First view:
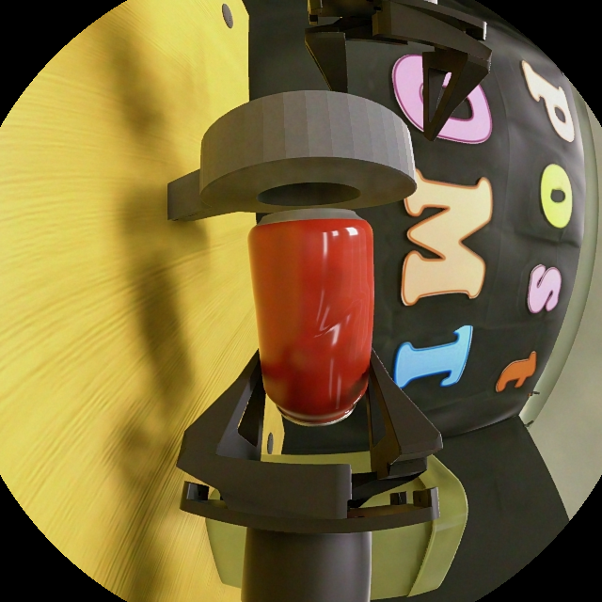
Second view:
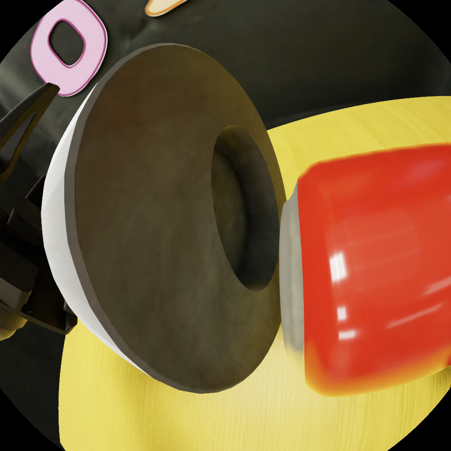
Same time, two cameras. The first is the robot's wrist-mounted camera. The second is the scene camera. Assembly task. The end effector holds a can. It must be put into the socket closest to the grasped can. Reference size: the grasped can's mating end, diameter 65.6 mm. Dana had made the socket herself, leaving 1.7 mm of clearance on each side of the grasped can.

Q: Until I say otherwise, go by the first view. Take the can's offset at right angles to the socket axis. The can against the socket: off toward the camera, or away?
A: toward the camera

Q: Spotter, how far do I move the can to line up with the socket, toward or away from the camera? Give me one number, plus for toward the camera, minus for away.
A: -33 mm

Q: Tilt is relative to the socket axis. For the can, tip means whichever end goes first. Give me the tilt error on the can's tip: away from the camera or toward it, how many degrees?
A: Toward the camera, 3°

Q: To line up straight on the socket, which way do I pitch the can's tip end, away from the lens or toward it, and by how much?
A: Away from the lens, 3°
